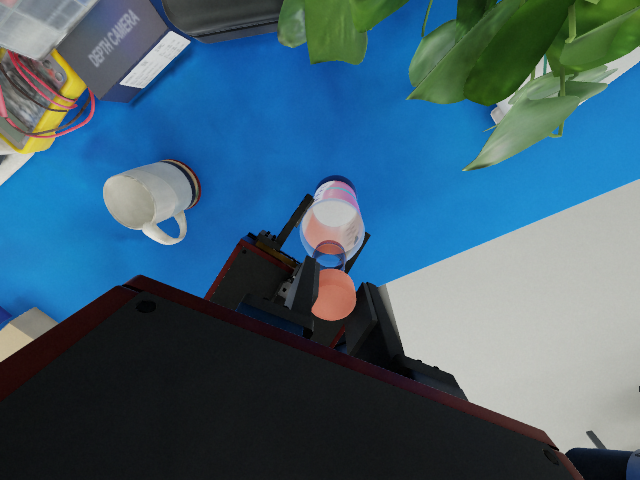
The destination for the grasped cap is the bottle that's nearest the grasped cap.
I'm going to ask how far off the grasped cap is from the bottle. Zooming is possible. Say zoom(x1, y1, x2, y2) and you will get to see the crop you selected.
zoom(290, 220, 400, 330)
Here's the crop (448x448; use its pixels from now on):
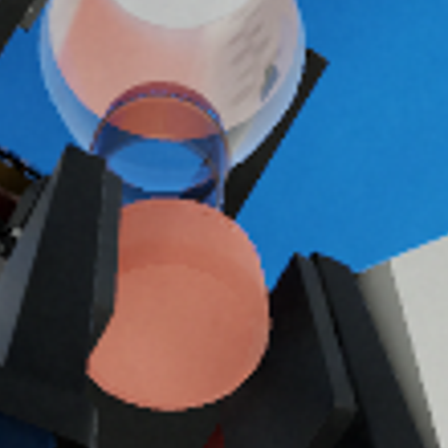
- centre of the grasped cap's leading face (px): x=168, y=277
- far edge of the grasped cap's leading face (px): x=161, y=352
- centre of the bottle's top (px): x=156, y=192
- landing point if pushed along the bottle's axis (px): x=174, y=171
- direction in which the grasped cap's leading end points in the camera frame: [0.05, -0.39, 0.92]
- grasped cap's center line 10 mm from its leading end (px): x=167, y=315

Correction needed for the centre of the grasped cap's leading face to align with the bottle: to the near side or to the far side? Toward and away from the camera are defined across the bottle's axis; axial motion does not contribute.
far side

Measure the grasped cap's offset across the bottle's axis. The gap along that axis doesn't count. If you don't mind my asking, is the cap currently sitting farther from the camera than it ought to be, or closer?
closer
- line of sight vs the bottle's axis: 31°

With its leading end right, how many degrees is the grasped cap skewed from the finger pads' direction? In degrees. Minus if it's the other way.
0
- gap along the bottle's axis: 33.1 mm
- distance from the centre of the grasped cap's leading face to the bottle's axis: 5.8 mm
